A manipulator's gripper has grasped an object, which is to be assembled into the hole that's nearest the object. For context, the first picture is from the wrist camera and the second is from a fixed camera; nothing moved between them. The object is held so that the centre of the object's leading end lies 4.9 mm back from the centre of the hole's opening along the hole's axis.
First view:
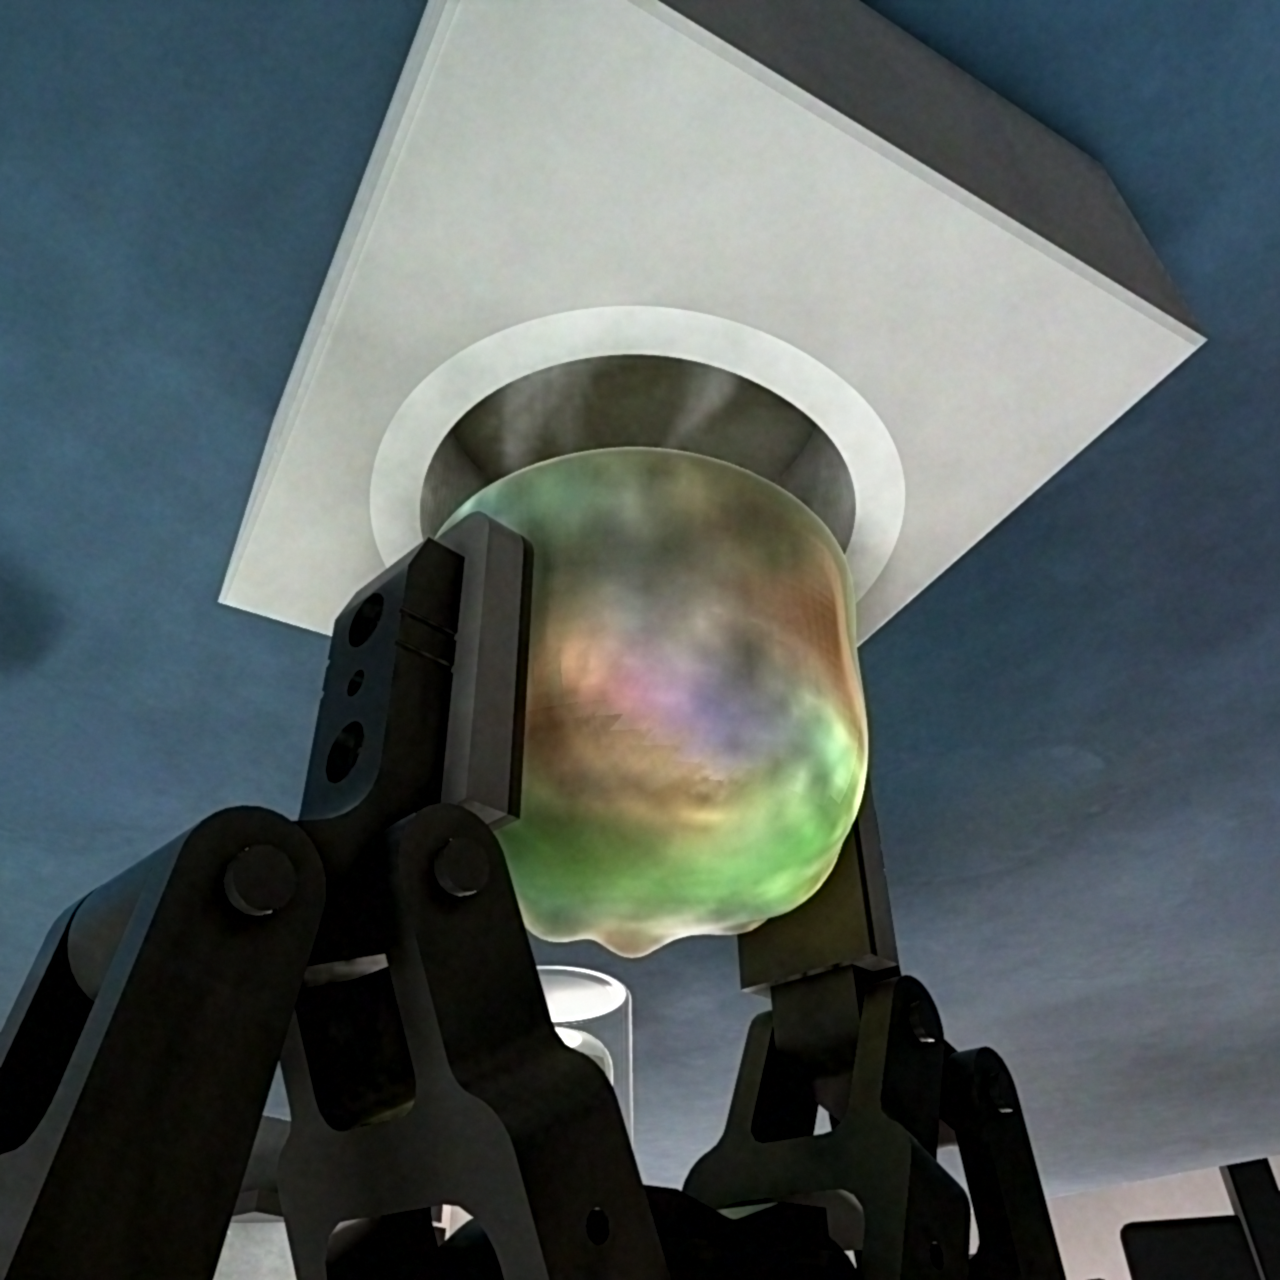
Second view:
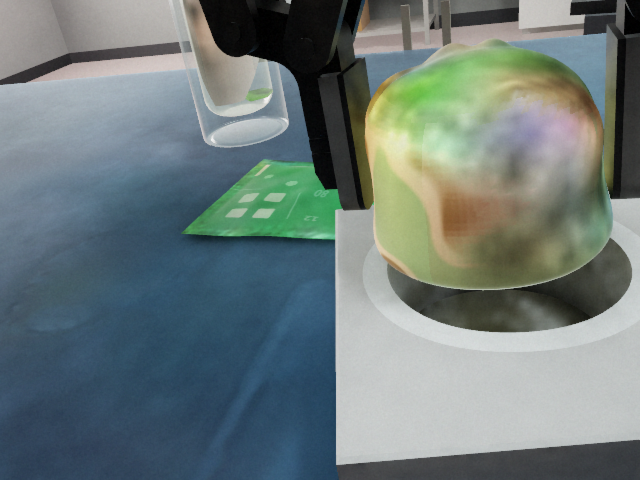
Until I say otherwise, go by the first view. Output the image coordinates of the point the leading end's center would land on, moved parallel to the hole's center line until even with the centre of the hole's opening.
[633, 562]
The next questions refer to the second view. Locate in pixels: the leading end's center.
[488, 236]
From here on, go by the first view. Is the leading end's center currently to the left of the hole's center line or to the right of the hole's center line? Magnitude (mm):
left, 0.8 mm
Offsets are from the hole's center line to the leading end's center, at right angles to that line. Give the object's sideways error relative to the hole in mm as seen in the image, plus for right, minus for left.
-0.8 mm
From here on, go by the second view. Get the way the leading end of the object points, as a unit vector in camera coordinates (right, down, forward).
[0.18, 0.89, 0.43]
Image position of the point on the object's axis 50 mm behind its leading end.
[475, 52]
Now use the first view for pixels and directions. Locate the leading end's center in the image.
[633, 586]
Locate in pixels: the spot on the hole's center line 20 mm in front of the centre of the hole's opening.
[641, 638]
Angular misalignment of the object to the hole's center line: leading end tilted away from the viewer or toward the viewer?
toward
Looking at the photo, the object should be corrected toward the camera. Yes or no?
Yes
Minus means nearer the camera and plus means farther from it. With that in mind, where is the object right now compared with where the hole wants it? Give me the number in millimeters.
+6.3 mm
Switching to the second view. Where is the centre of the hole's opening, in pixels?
[502, 261]
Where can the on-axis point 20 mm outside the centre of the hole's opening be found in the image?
[502, 195]
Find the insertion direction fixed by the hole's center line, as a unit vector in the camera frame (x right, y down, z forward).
[0.15, 0.86, 0.49]
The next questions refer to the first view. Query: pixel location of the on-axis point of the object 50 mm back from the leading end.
[642, 915]
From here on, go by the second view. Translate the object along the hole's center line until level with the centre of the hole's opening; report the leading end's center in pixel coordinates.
[488, 251]
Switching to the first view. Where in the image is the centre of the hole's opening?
[638, 532]
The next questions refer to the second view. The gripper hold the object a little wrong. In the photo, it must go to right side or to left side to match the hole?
Right side
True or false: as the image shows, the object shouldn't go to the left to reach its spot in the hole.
True
